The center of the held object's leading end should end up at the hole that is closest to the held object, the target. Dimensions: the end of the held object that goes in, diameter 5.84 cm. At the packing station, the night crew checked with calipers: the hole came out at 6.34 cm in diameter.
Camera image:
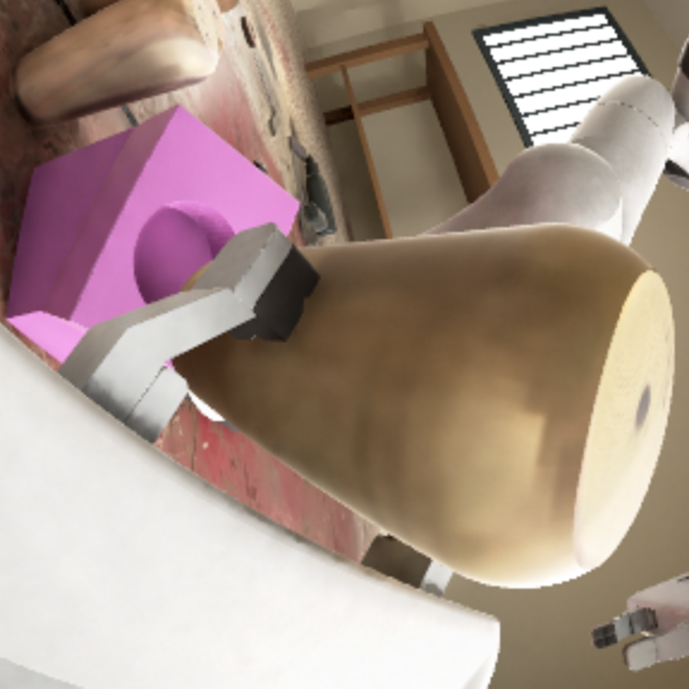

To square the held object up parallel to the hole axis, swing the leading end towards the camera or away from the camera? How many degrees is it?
11° towards

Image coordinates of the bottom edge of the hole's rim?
(186, 328)

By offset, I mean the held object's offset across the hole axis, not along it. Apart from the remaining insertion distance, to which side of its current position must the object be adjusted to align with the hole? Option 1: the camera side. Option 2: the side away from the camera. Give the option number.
2

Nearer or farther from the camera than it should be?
nearer

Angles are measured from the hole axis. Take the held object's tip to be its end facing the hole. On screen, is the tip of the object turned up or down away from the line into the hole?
up

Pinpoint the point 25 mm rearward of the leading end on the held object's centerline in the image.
(278, 343)

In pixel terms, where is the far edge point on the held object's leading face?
(307, 334)

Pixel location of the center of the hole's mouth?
(191, 263)

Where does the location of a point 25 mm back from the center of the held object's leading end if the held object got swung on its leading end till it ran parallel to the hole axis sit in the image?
(290, 340)

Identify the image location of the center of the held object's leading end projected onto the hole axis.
(287, 262)

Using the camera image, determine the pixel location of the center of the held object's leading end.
(242, 332)

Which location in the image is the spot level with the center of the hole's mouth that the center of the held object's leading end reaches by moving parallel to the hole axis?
(151, 316)

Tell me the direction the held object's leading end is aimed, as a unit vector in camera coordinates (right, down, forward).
[-0.57, 0.05, 0.82]

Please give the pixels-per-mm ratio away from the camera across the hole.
1.7
